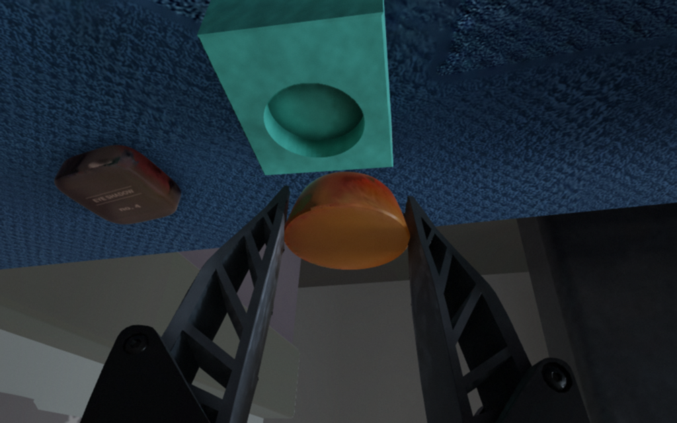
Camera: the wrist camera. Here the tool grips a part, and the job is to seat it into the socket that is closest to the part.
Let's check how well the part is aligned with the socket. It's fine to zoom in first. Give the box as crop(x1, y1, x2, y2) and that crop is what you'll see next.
crop(140, 0, 480, 340)
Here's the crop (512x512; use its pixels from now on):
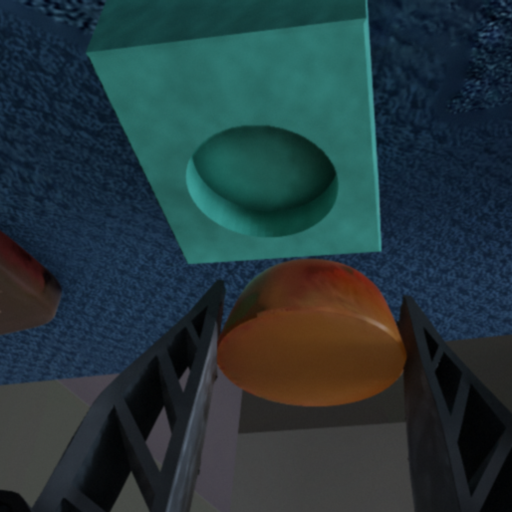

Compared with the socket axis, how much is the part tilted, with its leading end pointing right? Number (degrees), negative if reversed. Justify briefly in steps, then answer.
Leading end at (312, 300)
10 mm back along its center line: (311, 337)
If it were straight, that would be at (311, 338)
The difference has a component of 0.0 px left
At about 4.63 px/mm, that's 0.0 / 4.63 = 0.0 mm
Its rear end leans asin(0.0 / 10) = 0° that way
=> 0

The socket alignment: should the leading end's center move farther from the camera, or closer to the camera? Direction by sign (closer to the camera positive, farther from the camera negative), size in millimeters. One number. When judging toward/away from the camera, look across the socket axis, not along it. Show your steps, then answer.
Leading end at (312, 300), socket at (262, 187)
Gap along the axis ≈ 33.4 mm
Pushed straight in, it lands at (316, 193)
Its miss has a component of 2.7 px farther from the camera
Scale that way ≈ 2.86 px/mm
Offset = 2.7 / 2.86 = 0.9 mm
=> +0.9

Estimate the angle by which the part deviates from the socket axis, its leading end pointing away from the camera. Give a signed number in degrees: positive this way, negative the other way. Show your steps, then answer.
Leading end at (312, 300)
10 mm back along its center line: (311, 337)
If it were straight, that would be at (311, 338)
The difference has a component of 0.4 px closer to the camera
At about 2.46 px/mm, that's 0.4 / 2.46 = 0.2 mm
Its rear end leans asin(0.2 / 10) = 1° that way, so its leading end points farther from the camera
=> +1
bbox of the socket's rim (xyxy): [186, 125, 337, 237]
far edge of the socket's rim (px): (261, 237)
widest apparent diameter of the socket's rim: 153 px
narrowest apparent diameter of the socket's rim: 111 px
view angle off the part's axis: 54 degrees
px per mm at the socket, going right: 4.0
